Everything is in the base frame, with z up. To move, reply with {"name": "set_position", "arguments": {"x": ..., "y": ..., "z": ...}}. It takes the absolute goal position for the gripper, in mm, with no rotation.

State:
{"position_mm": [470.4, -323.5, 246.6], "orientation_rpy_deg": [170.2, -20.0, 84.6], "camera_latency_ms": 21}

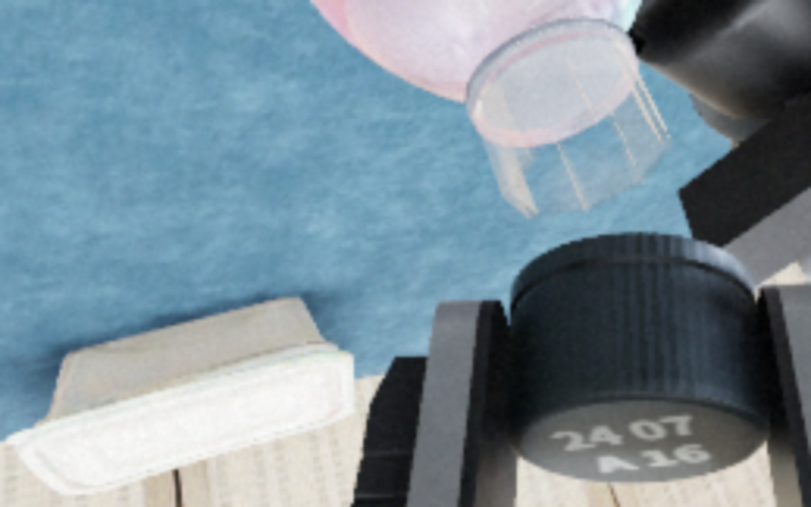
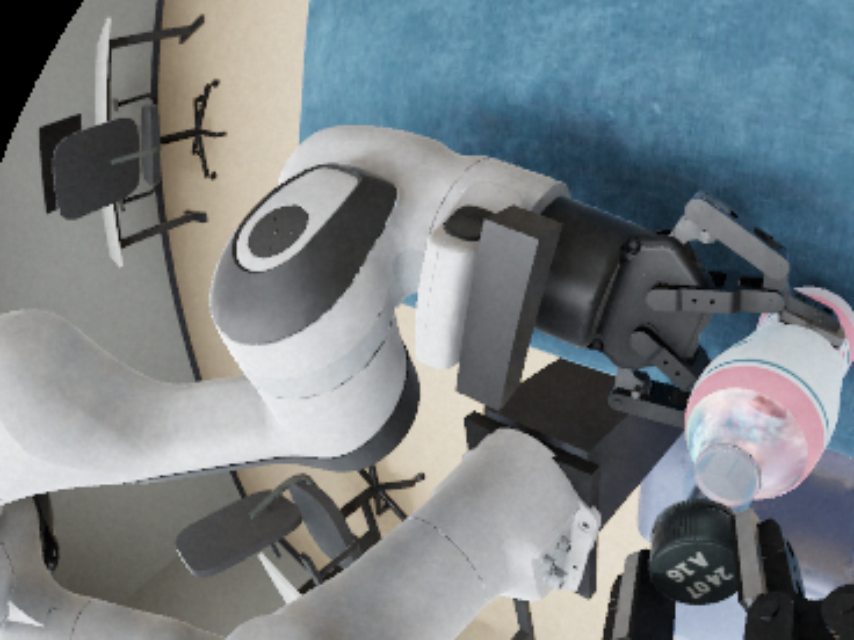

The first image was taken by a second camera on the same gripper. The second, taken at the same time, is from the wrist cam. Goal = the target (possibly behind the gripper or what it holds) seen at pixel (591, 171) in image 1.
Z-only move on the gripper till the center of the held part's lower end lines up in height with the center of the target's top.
{"name": "set_position", "arguments": {"x": 470.4, "y": -323.5, "z": 227.2}}
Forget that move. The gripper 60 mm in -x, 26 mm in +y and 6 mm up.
{"name": "set_position", "arguments": {"x": 410.4, "y": -297.5, "z": 252.6}}
